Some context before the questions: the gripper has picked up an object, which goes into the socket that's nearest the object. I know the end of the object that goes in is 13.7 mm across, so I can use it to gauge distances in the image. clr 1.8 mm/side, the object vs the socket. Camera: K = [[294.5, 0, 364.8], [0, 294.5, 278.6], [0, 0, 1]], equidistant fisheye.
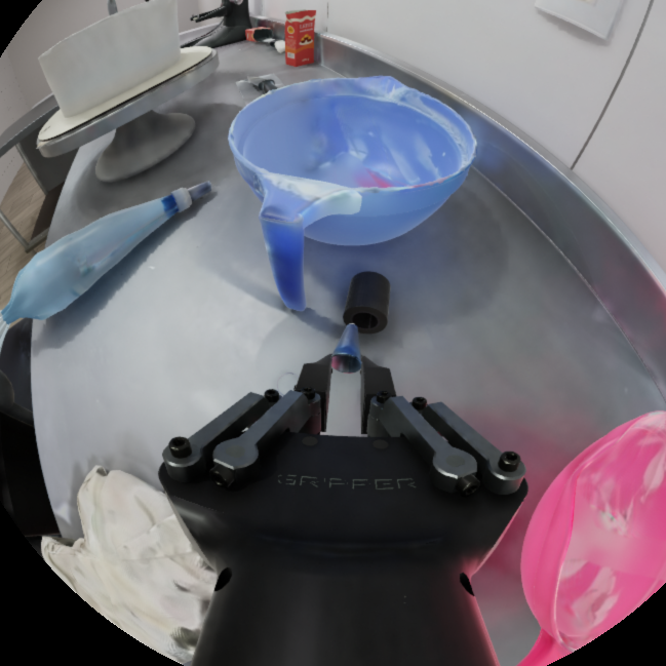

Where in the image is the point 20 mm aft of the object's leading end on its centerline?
(348, 349)

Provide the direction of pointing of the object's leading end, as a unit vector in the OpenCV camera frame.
[0.10, -0.59, 0.80]

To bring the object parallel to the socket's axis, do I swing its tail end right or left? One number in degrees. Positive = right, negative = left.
-0.3

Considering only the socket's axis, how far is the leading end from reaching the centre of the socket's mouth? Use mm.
11 mm

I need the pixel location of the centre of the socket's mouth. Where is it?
(365, 320)

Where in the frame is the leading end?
(352, 325)

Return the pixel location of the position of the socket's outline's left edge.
(352, 318)

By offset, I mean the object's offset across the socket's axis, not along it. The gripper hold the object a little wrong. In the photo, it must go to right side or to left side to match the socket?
Right side

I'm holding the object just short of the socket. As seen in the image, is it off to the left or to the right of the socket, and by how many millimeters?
To the left, 7 mm

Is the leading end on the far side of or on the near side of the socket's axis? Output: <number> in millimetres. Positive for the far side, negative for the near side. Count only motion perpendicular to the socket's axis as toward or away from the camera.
-7

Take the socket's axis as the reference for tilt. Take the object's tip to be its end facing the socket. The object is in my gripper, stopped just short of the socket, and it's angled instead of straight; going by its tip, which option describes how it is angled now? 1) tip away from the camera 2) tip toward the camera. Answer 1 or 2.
1

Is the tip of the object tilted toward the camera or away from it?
away

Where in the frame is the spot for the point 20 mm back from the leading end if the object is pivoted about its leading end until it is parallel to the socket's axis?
(347, 352)
